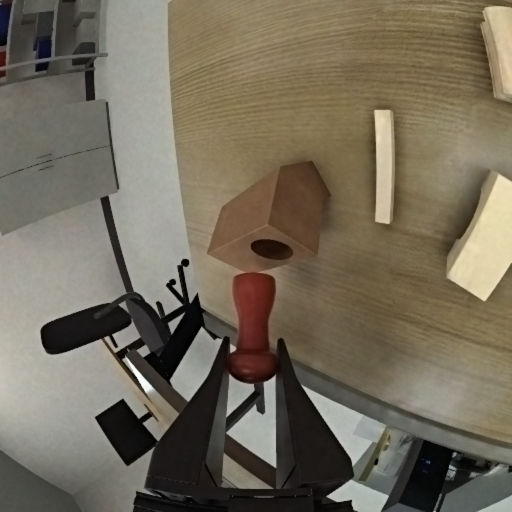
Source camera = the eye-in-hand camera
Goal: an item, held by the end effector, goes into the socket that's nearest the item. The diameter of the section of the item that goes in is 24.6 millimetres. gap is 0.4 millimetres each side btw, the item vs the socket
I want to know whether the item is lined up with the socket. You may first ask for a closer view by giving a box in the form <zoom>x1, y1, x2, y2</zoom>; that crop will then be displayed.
<zoom>110, 200, 370, 460</zoom>
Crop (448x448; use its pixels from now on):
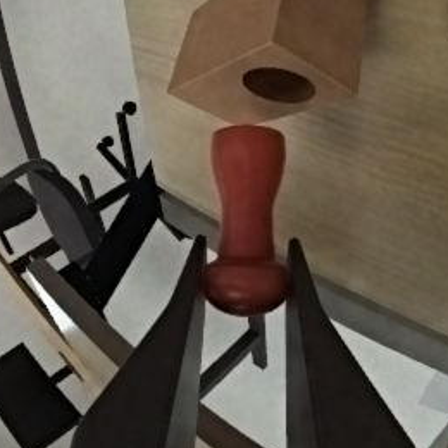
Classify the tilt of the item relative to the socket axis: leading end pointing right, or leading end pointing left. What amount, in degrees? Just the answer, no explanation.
left, 11°
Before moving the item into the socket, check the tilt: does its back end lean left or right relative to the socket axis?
right
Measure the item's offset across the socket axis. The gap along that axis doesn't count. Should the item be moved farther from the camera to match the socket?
No
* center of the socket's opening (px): [278, 86]
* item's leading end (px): [248, 136]
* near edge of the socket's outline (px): [283, 69]
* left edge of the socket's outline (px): [242, 78]
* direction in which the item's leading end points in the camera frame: [0.01, -0.92, 0.40]
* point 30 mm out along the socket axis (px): [261, 170]
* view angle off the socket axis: 64°
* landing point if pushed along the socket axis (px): [259, 85]
